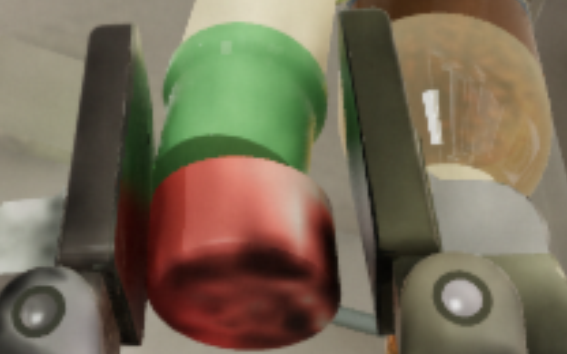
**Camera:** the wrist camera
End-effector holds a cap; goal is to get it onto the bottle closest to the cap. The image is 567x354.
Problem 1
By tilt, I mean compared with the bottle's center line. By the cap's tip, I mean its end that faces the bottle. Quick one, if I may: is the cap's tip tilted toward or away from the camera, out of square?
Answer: Toward
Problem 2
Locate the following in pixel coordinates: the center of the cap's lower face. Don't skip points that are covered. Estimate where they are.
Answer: (241, 213)
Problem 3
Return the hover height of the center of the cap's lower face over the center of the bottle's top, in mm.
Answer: 2.6 mm
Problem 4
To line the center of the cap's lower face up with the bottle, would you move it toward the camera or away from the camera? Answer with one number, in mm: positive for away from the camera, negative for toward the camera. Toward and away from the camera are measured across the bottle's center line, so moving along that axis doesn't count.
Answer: -0.2
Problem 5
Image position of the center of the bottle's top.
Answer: (227, 194)
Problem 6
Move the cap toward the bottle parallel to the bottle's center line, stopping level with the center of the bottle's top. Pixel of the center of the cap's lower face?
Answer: (243, 198)
